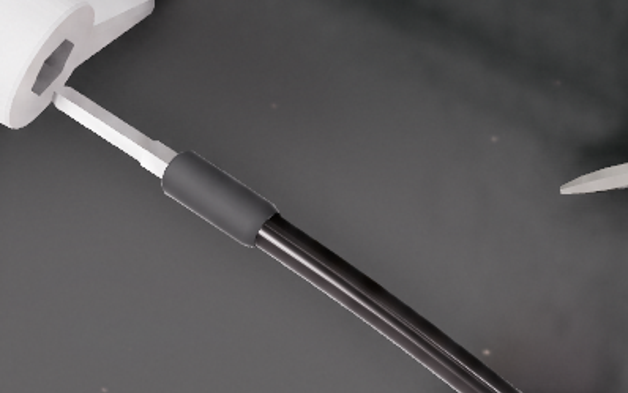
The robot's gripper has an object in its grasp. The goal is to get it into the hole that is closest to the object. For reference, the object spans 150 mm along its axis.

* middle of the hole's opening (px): (52, 67)
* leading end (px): (58, 93)
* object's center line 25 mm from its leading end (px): (202, 190)
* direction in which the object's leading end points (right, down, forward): [-0.83, -0.55, 0.06]
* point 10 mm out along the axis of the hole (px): (116, 107)
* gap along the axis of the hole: 2 mm
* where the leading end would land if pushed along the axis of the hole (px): (43, 84)
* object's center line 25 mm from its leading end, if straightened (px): (214, 191)
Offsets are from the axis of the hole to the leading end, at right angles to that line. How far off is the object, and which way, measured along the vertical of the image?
3 mm toward the bottom
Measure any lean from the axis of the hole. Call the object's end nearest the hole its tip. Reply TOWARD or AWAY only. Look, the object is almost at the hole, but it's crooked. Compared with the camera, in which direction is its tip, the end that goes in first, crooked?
AWAY
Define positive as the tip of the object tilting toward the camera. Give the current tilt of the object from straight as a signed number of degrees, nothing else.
-14
